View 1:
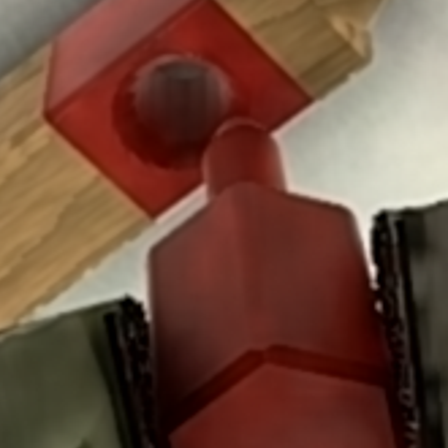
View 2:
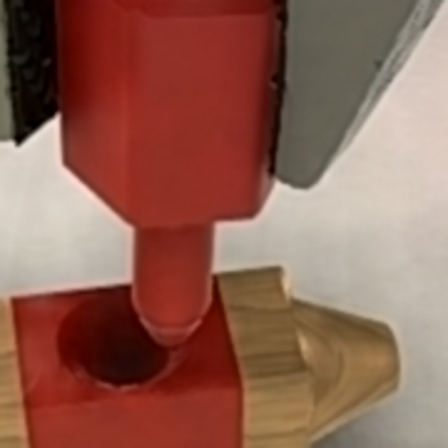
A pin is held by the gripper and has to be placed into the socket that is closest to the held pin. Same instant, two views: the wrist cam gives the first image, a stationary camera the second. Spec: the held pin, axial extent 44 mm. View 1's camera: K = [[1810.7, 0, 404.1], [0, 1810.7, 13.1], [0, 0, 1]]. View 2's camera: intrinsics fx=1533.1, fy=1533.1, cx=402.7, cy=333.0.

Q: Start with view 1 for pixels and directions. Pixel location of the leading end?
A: (238, 130)
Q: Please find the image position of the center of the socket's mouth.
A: (181, 112)
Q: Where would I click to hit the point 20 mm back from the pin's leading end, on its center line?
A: (257, 258)
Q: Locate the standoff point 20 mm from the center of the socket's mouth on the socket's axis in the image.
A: (178, 235)
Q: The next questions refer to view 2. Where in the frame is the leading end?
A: (169, 335)
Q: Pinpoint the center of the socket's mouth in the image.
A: (124, 338)
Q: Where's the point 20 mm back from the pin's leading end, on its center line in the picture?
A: (176, 177)
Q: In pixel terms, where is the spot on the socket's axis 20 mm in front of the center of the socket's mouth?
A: (114, 178)
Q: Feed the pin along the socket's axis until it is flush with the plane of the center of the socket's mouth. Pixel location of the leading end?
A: (170, 358)
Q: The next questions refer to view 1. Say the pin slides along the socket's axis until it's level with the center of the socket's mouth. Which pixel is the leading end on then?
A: (237, 111)
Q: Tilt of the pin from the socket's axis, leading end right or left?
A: left
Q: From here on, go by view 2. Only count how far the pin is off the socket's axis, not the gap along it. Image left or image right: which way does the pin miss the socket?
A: Image right
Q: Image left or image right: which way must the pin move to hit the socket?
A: Image left
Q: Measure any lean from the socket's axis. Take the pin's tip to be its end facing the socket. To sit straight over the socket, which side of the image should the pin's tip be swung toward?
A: Right
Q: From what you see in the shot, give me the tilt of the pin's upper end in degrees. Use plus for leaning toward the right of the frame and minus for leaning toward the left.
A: 2.8°
